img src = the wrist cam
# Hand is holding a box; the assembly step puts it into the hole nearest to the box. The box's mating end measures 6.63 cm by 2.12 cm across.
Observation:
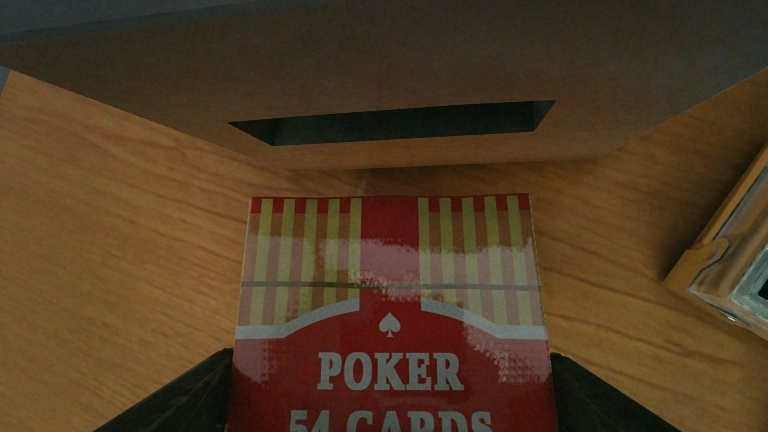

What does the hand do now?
Swing the box's back end 14.7° to the far side, pivoting on its leading end. Turn it 8.8° counterclockwise, as seen from its back end. Move the box 9 mm to the near side. Then push it straight in.
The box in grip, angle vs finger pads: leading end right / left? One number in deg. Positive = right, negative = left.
-0.4
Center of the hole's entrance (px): (387, 126)
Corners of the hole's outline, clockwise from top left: (221, 121), (559, 97), (533, 131), (273, 146)
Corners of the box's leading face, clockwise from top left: (247, 194), (532, 191), (507, 217), (273, 219)
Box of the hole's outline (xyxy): [221, 97, 559, 146]
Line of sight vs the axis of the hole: 74.5°
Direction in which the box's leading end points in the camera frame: [0.00, -0.95, 0.30]
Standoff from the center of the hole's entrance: 18 mm
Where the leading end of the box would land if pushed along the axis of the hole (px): (388, 136)
